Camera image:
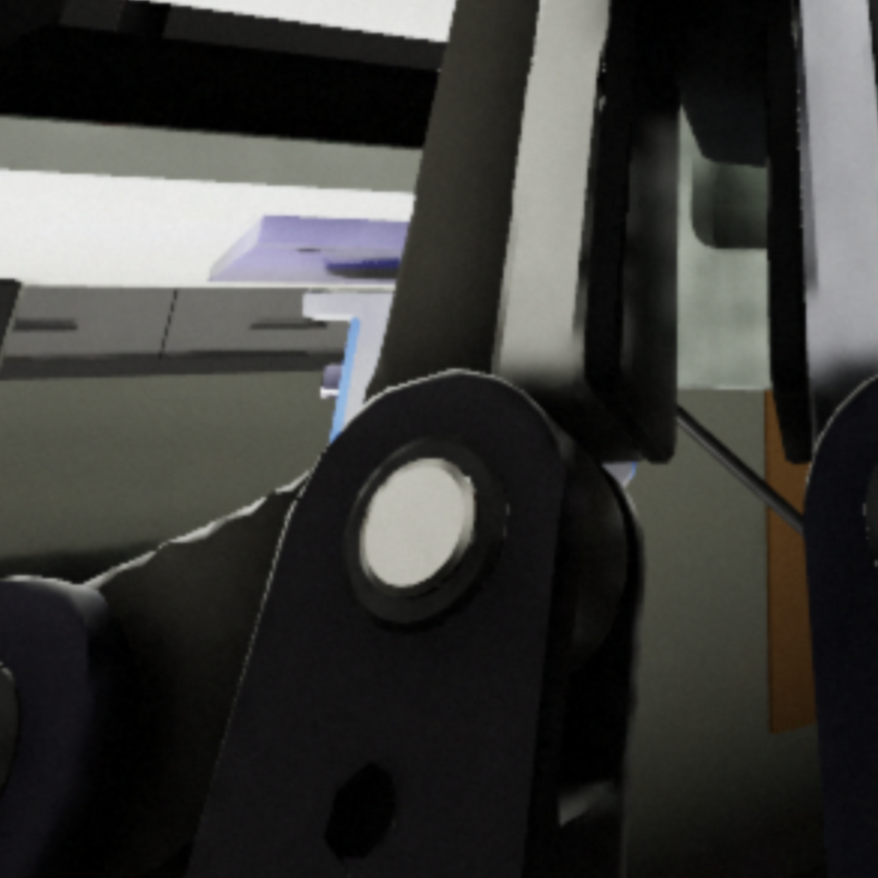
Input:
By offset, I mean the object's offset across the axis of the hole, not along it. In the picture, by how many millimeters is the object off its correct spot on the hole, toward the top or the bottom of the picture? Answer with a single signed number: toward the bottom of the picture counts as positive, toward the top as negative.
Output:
-5 mm
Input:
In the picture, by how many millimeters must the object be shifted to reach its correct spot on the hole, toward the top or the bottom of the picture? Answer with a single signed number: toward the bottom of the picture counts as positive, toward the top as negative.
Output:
+5 mm
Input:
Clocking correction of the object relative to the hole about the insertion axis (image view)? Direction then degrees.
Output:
CCW 5 deg
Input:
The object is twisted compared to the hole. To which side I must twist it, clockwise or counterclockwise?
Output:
Counterclockwise
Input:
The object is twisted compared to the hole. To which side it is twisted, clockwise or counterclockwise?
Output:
Clockwise
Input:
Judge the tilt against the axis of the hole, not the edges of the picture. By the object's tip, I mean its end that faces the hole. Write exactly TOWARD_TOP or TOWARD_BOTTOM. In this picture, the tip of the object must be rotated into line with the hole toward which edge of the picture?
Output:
TOWARD_TOP
